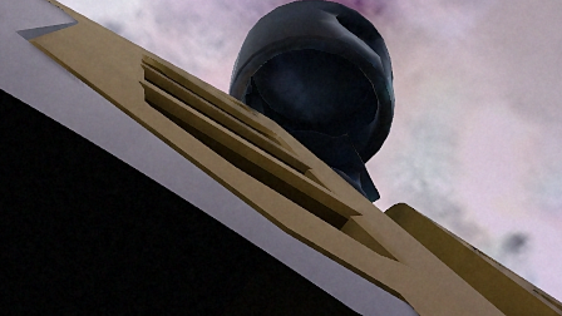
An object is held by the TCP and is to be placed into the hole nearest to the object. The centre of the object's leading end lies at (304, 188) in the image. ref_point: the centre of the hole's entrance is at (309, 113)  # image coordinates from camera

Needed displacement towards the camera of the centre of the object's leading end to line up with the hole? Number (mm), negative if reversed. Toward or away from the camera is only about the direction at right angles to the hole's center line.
7.7
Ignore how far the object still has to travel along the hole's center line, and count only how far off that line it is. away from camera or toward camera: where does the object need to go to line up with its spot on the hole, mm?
toward camera, 7.7 mm
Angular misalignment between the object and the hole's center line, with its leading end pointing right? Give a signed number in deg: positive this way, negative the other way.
-2.1
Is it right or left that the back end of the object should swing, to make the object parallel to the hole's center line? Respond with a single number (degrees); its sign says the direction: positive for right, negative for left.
-2.1
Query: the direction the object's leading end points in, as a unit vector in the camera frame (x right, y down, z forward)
[0.07, -0.41, 0.91]
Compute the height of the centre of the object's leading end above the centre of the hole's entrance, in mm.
1.5
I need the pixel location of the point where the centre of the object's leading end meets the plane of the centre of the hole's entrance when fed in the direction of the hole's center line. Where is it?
(304, 180)
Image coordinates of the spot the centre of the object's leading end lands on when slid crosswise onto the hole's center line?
(308, 121)
